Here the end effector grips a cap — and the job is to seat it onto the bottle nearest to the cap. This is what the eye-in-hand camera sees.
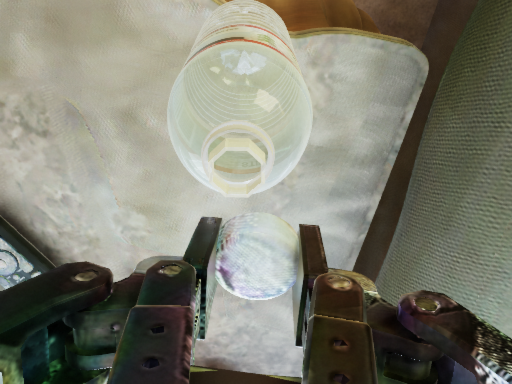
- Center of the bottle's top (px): x=236, y=173
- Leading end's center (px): x=257, y=247
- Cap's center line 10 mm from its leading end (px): x=255, y=268
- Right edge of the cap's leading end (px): x=300, y=249
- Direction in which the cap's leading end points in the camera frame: [0.06, -0.52, 0.85]
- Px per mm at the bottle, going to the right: 2.8
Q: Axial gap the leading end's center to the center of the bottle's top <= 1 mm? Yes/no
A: No
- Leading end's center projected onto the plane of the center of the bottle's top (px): x=256, y=198
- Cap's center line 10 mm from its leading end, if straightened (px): x=257, y=267
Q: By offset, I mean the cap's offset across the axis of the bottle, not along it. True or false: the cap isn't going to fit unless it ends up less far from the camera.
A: True
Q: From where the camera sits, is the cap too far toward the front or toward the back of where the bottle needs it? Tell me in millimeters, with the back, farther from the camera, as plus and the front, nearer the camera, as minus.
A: +10.5 mm
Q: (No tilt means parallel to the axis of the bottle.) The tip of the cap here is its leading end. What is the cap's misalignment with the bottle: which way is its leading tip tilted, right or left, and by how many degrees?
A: Right, 4 degrees
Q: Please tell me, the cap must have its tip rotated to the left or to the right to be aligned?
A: To the left.
